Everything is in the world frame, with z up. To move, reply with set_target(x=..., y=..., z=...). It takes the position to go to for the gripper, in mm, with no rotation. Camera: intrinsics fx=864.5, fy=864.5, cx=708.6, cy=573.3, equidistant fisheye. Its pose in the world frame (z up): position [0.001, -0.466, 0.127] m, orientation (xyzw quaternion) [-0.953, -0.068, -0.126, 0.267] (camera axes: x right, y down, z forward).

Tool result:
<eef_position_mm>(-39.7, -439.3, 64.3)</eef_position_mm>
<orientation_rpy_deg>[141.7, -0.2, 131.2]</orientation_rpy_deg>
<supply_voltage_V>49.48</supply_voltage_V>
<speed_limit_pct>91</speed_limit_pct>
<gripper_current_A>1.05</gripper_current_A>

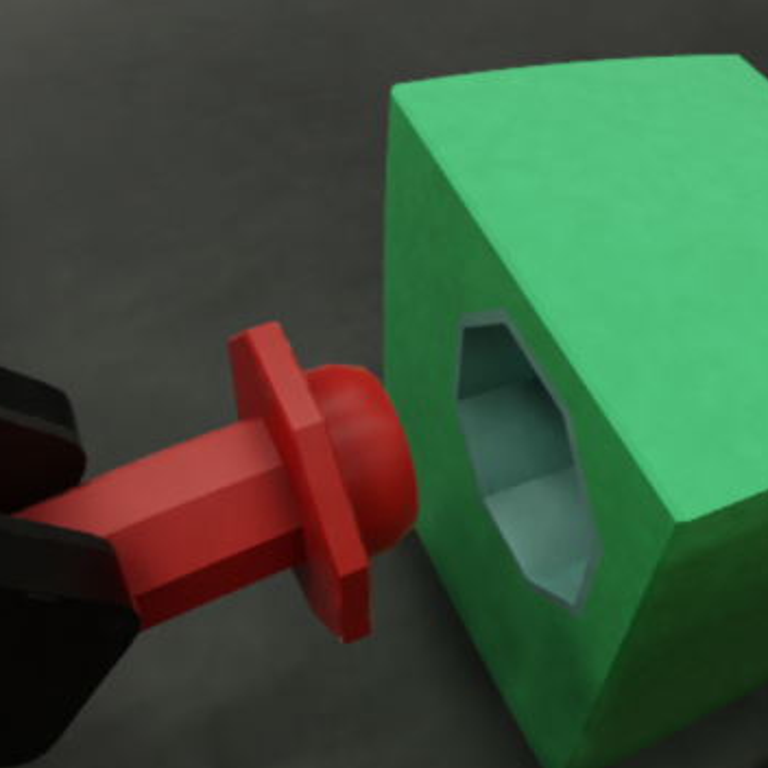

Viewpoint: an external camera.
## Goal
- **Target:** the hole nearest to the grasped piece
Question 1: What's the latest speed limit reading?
91%

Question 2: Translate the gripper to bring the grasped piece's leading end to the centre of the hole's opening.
set_target(x=-27.8, y=-431.5, z=55.7)
